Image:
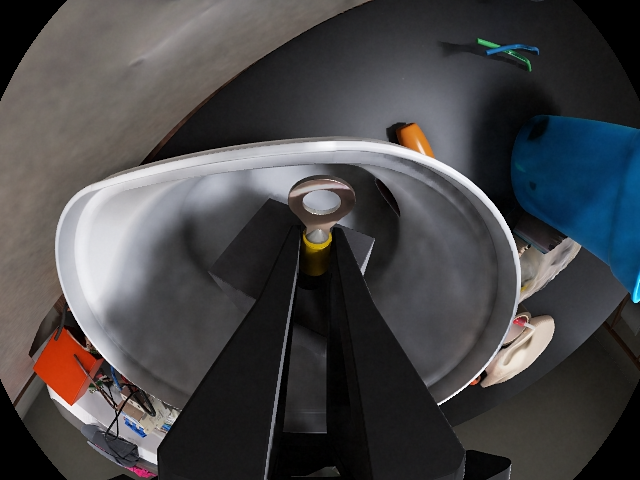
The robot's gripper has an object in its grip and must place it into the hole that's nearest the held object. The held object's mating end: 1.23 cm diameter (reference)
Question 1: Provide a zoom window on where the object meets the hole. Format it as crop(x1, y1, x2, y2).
crop(210, 160, 370, 320)
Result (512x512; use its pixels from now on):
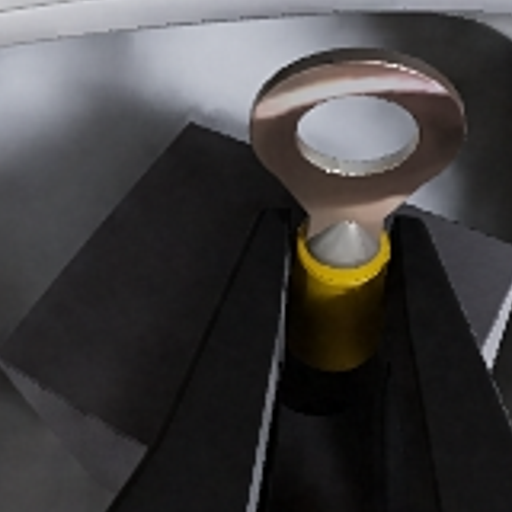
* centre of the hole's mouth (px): [320, 360]
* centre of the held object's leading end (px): [332, 325]
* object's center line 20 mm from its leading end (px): [343, 237]
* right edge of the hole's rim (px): [380, 357]
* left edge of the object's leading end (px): [280, 326]
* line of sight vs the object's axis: 25°
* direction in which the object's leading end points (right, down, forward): [-0.08, 0.50, 0.86]
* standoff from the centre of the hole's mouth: 6.4 mm
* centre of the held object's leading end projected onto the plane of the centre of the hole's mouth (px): [333, 351]
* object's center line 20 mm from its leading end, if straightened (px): [327, 220]
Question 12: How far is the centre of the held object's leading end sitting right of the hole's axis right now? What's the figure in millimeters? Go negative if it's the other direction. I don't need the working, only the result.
1.7
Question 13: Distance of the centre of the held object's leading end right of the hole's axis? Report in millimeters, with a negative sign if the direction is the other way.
1.7
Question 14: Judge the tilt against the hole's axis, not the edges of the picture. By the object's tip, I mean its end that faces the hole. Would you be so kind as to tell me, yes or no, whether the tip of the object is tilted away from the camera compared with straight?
Yes
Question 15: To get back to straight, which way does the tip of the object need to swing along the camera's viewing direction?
Toward the camera
